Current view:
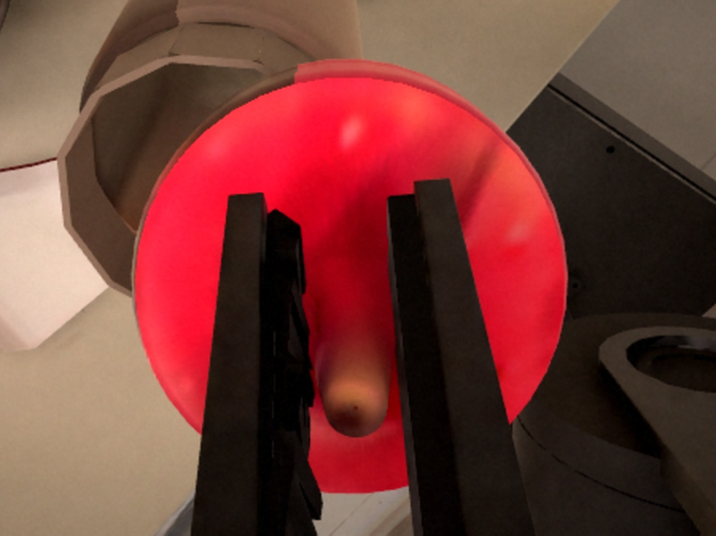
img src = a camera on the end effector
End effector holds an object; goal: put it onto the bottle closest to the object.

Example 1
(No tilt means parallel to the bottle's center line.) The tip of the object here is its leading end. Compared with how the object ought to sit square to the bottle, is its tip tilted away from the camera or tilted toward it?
Away from the camera
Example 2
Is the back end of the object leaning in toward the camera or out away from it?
toward
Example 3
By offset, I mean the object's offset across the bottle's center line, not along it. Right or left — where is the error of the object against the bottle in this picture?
Right
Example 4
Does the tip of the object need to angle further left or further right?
Further left
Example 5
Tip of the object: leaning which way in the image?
Right
